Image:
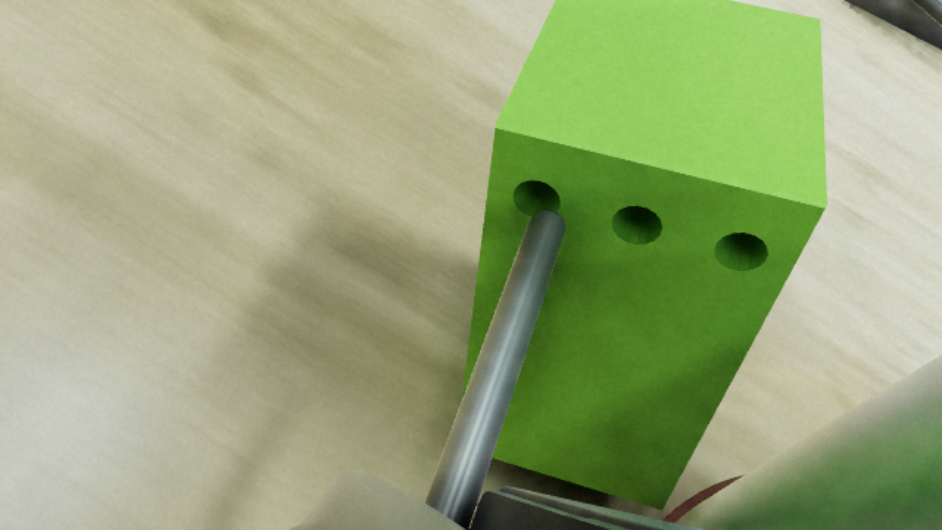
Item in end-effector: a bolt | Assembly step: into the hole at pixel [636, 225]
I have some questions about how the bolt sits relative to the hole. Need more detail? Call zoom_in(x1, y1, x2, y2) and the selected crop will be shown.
zoom_in(340, 130, 690, 480)
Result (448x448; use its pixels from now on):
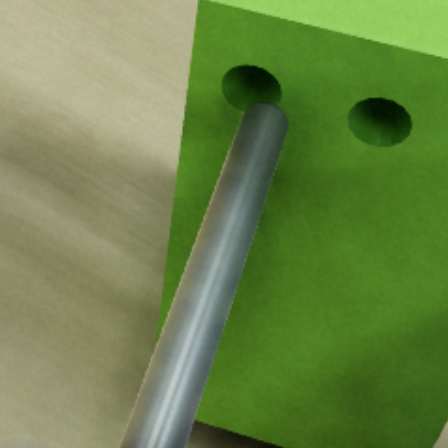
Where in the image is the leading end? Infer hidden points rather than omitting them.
[268, 114]
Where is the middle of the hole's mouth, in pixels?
[379, 122]
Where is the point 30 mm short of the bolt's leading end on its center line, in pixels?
[166, 405]
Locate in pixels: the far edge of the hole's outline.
[371, 145]
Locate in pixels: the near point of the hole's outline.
[387, 98]
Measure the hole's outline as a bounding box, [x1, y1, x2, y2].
[347, 97, 412, 146]
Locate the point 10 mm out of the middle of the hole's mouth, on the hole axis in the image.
[361, 202]
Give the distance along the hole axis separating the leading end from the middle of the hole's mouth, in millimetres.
1 mm
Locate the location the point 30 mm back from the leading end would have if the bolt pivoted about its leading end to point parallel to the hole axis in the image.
[171, 392]
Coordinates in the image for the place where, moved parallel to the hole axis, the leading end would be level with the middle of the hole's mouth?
[270, 106]
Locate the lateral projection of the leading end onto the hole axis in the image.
[377, 131]
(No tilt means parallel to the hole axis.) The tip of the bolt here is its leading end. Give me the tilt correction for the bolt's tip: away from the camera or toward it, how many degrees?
Away from the camera, 4°
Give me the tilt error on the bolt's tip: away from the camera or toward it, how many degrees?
Toward the camera, 4°
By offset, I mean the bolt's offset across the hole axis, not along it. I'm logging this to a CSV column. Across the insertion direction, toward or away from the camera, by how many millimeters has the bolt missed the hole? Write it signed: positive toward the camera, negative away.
-2
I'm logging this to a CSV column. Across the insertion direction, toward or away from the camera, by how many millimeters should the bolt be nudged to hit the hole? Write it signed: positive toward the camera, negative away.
2
